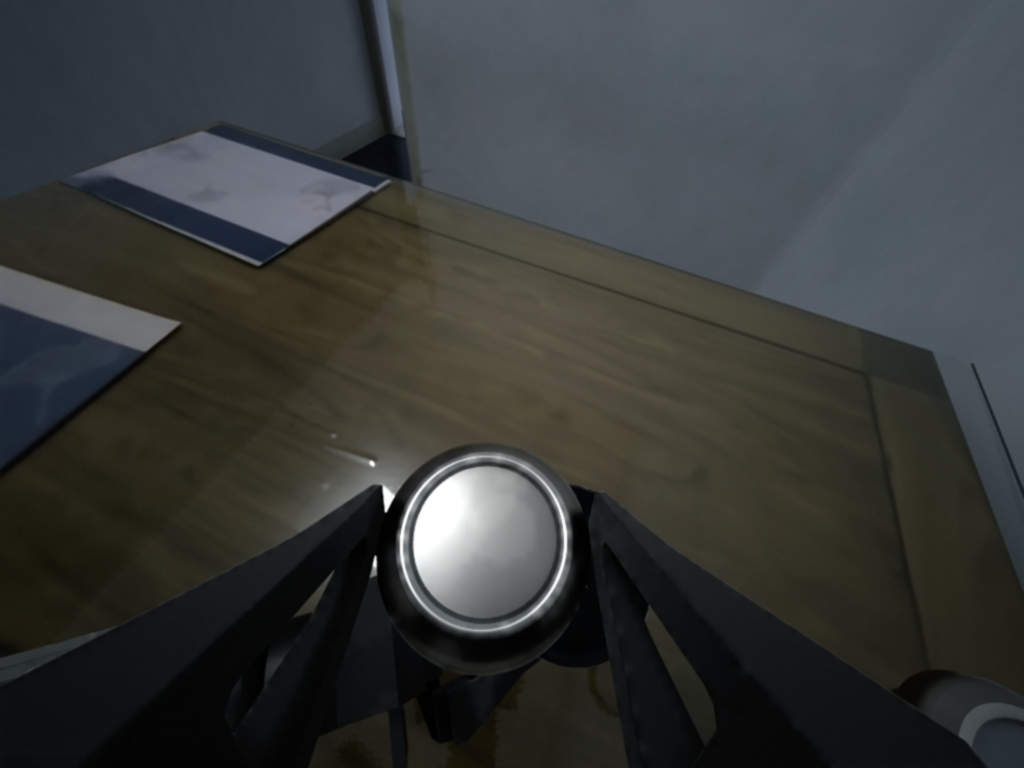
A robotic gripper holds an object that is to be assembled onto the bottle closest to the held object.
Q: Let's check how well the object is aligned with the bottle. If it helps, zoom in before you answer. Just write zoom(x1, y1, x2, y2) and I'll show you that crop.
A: zoom(200, 258, 710, 768)
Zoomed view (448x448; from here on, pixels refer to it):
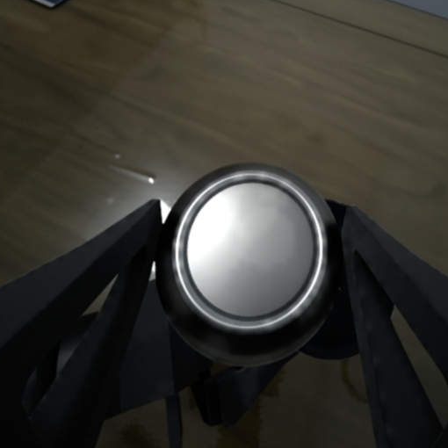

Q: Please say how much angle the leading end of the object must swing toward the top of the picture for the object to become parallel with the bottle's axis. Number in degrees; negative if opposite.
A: 0

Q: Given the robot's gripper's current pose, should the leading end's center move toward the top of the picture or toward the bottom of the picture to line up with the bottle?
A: down

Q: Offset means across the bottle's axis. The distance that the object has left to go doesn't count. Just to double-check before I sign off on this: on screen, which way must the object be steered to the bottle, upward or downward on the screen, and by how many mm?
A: Downward, 2 mm

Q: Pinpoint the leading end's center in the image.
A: [251, 250]

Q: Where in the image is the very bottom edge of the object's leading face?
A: [246, 366]

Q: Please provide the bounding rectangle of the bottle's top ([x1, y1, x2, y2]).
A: [253, 198, 397, 360]

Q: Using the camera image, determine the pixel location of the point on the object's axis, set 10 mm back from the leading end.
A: [251, 243]

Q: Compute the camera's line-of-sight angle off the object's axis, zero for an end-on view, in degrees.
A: 12

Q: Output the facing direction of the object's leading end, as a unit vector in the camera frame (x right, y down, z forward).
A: [-0.06, 0.59, 0.81]

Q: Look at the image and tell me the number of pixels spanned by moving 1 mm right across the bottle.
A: 2.4

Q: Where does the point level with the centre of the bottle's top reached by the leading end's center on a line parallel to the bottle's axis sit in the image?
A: [250, 260]

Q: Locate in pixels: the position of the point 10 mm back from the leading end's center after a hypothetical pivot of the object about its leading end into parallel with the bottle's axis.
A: [251, 243]

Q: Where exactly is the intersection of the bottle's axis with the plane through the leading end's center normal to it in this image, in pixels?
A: [336, 258]
